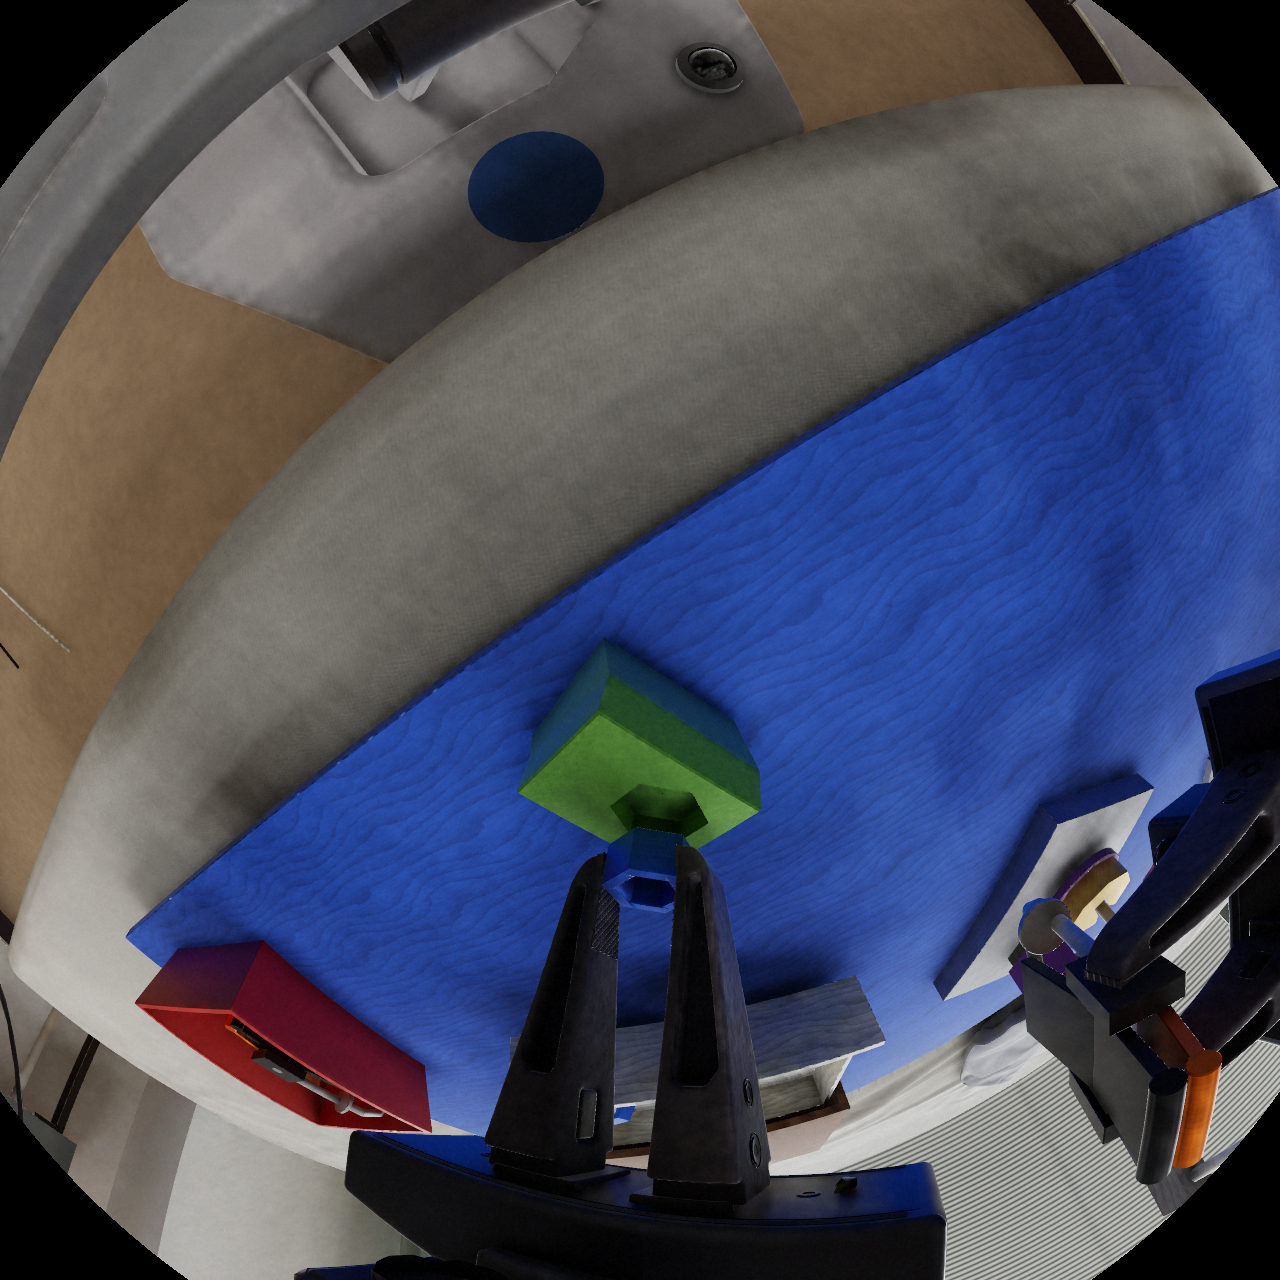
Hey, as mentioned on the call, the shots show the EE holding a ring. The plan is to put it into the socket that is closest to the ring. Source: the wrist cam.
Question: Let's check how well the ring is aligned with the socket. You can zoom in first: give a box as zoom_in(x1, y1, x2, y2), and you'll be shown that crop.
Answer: zoom_in(550, 750, 740, 940)
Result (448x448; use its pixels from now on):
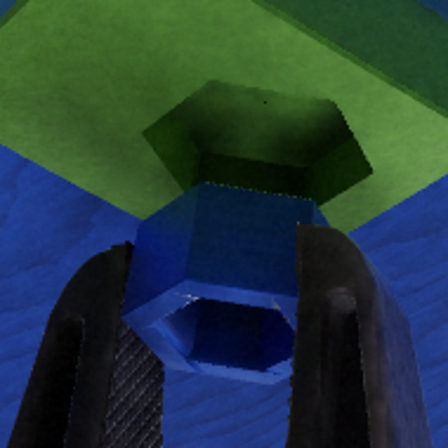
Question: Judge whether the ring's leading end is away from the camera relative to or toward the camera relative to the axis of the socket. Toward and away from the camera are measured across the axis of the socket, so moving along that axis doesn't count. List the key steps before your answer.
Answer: Leading end at (244, 240), socket at (258, 153)
Gap along the axis ≈ 7.1 mm
Pushed straight in, it lands at (252, 188)
Its miss has a component of 34.9 px away from the camera
Scale that way ≈ 5.33 px/mm
Offset = 34.9 / 5.33 = 6.5 mm
Answer: away
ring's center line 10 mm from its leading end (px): (233, 319)
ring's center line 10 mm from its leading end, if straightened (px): (233, 319)
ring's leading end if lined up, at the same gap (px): (250, 207)
